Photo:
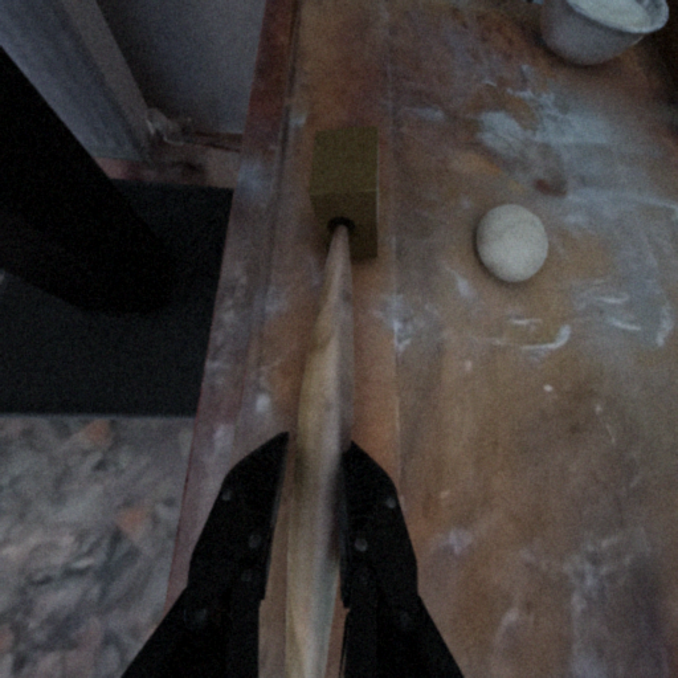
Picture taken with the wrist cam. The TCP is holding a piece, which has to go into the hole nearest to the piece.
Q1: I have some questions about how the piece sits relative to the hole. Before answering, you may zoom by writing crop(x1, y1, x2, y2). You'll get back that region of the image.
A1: crop(270, 190, 410, 330)
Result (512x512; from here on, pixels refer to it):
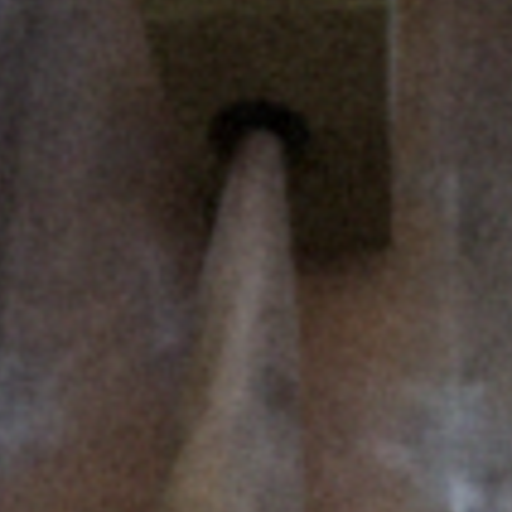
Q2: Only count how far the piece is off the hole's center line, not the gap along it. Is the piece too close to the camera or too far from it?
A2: Too close
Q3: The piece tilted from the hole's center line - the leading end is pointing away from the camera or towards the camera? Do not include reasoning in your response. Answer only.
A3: Towards
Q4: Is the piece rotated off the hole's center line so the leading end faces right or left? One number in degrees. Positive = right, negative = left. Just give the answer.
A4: 1
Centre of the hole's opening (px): (259, 137)
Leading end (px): (259, 136)
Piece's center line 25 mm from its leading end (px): (250, 252)
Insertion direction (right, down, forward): [0.06, -0.95, 0.30]
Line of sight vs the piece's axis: 54°
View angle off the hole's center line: 51°
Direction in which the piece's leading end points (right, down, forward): [0.07, -0.97, 0.23]
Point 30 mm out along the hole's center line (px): (250, 269)
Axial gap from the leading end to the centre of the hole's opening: 2.0 mm
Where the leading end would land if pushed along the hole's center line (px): (260, 128)
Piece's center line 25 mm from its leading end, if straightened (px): (251, 247)
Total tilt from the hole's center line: 4°
